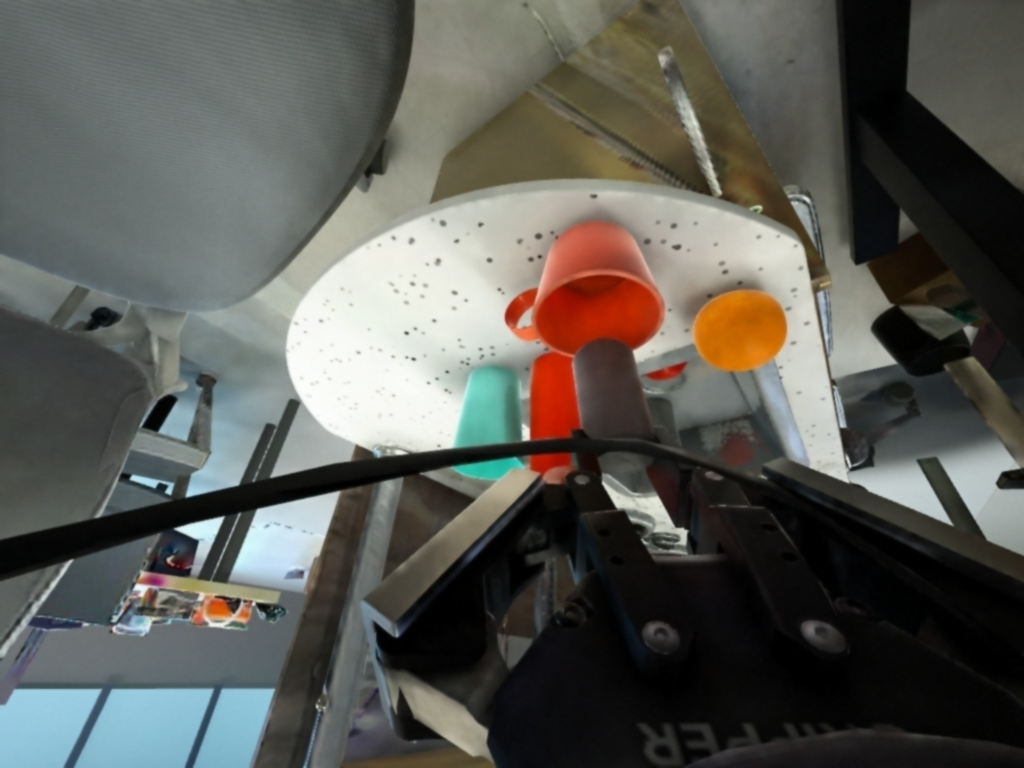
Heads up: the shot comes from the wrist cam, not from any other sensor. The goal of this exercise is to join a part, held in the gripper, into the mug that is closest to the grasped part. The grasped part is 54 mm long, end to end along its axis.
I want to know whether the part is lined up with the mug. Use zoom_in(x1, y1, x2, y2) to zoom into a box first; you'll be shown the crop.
zoom_in(450, 160, 740, 450)
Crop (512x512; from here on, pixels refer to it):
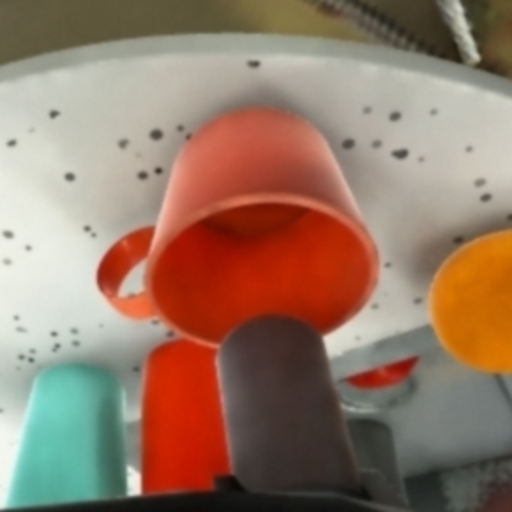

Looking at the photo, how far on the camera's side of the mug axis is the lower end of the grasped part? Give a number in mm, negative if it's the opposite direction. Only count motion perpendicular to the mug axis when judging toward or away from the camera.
-12

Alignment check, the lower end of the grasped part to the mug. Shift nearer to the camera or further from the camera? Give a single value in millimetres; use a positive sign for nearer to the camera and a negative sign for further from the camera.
12

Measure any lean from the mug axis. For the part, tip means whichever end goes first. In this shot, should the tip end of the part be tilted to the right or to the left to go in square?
It should be tilted to the right.

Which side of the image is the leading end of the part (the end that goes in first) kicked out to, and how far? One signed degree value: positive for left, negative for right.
5°

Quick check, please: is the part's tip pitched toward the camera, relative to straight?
No
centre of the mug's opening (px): [258, 284]
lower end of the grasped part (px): [267, 343]
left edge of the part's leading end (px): [219, 351]
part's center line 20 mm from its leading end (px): [279, 405]
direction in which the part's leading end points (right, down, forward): [-0.02, -0.79, 0.61]
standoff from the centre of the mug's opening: 10 mm
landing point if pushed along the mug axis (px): [265, 315]
